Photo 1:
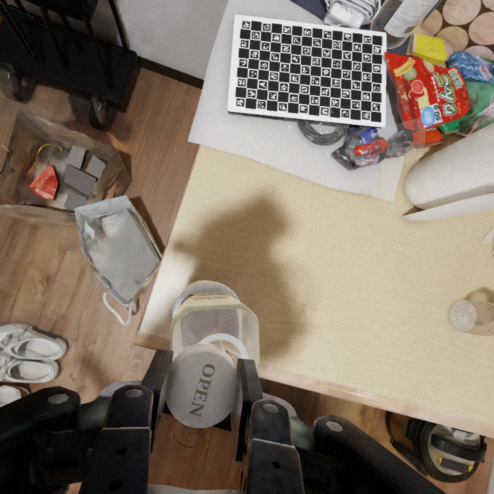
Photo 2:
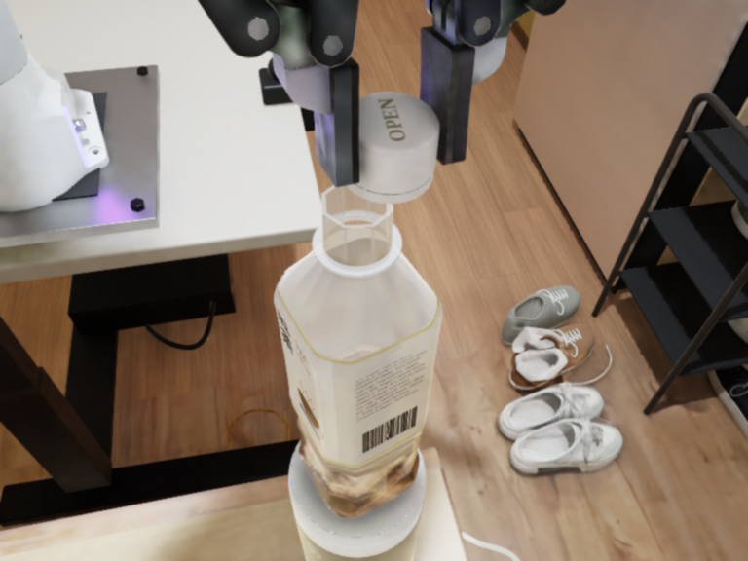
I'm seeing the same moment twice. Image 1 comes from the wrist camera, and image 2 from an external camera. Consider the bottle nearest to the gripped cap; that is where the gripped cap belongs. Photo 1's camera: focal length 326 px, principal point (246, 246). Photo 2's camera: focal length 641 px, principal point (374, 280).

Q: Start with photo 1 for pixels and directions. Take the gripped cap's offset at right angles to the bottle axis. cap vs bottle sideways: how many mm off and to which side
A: 9.6 mm, left
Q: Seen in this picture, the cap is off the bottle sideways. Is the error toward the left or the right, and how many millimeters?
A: Toward the left, 9.6 mm
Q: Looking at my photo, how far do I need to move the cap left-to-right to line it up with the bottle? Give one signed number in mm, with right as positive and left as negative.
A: +9.6 mm
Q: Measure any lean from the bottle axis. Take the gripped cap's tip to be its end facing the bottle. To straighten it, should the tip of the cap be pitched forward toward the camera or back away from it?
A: The tip should be pitched forward toward the camera.
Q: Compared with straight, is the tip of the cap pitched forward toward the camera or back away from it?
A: The tip is pitched back away from the camera.
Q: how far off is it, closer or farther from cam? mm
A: closer, 3.4 mm
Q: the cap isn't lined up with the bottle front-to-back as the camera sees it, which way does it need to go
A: back, away from the camera
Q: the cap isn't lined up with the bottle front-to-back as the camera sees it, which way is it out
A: forward, toward the camera
